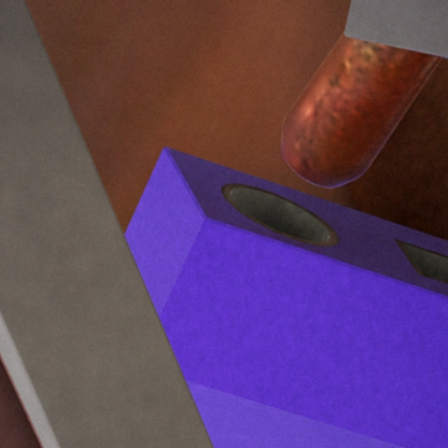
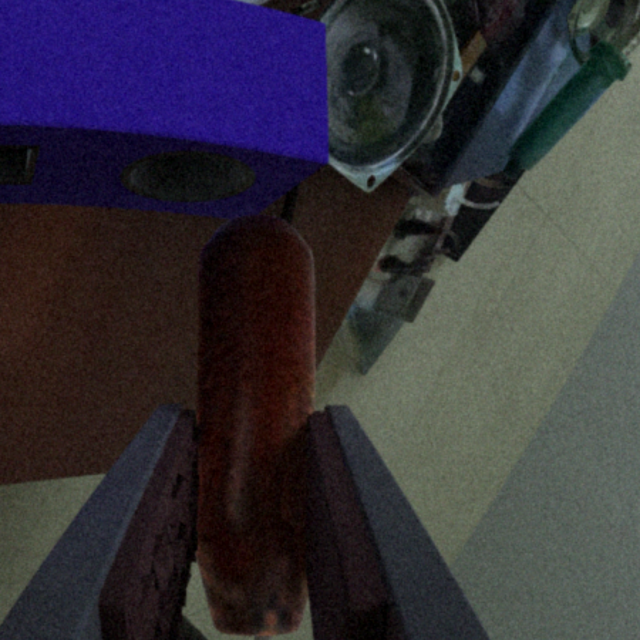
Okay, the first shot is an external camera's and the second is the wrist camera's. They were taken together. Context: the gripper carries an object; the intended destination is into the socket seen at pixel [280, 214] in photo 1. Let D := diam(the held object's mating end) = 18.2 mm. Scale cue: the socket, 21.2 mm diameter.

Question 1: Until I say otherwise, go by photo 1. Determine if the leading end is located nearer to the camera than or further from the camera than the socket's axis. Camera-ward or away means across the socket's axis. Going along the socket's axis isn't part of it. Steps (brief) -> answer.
Photo 1: leading end at (307, 169), socket at (280, 214)
Photo 2: leading end at (256, 230), socket at (187, 178)
Let g be the gap along the axis, d the offset away from photo 1's camera, and s the offset to the right in photo 1
s ≈ 1.1 mm
In photo 1 it looks 9.8 mm out along the axis: 0.96 g + 0.28 d = 9.8
In photo 2 it looks 11.3 mm across the axis (right is positive): -0.64 d - 0.77 s = 11.3
Solving: g = 15.7 mm, d = -19.0 mm
Answer: Nearer

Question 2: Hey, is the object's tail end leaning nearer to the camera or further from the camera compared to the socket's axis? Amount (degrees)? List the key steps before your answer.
If it were straight, the object would be seen about 75° from end-on
It's seen about 68° from end-on
Its tail end leans 75 - 68 = 7° nearer to the camera, so its leading end points further from the camera
Answer: 7° nearer

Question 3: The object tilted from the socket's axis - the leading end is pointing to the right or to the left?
Left

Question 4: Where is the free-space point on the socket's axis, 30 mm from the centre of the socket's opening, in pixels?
(344, 78)

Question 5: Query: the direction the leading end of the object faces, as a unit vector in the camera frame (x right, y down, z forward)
[-0.49, 0.74, 0.45]

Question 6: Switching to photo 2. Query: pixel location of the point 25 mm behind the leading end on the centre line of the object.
(253, 373)

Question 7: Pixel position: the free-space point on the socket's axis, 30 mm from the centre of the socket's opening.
(184, 330)

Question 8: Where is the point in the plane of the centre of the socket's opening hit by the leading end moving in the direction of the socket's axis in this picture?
(257, 146)

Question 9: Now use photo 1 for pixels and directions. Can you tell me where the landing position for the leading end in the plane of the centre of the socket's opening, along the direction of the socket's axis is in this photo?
(273, 242)
